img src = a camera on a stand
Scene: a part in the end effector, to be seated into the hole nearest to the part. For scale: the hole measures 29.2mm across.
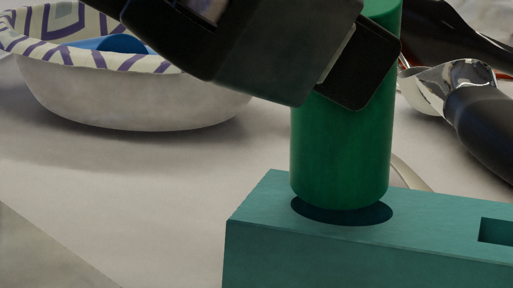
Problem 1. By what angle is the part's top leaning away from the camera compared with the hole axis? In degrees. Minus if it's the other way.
-16.3
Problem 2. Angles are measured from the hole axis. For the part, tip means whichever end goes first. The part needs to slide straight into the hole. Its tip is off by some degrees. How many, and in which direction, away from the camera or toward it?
16.3 degrees, away from the camera.
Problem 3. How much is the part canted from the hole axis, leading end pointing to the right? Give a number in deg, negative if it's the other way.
+2.4
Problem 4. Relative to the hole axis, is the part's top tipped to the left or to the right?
left
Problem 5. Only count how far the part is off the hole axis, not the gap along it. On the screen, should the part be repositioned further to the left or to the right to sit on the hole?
It should be repositioned further to the right.
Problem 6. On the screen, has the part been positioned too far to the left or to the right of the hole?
It has been positioned too far to the left.
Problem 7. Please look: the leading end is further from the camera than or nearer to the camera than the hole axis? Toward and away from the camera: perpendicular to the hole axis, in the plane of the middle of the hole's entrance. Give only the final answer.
further
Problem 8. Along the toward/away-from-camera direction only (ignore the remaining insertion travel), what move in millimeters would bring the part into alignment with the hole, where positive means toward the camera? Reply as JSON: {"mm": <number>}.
{"mm": 2.5}
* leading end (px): (338, 181)
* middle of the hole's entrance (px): (341, 207)
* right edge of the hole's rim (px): (393, 213)
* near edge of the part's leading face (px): (336, 210)
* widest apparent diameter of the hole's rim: 103 px
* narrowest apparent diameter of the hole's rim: 34 px
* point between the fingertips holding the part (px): (338, 49)
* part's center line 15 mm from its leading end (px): (340, 137)
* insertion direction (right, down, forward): [-0.07, 0.96, 0.28]
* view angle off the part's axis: 55.7°
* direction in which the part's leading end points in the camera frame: [0.00, 0.84, 0.54]
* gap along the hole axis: 6.8 mm
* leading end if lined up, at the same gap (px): (343, 185)
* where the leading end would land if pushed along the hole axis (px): (336, 204)
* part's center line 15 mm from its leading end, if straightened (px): (343, 131)
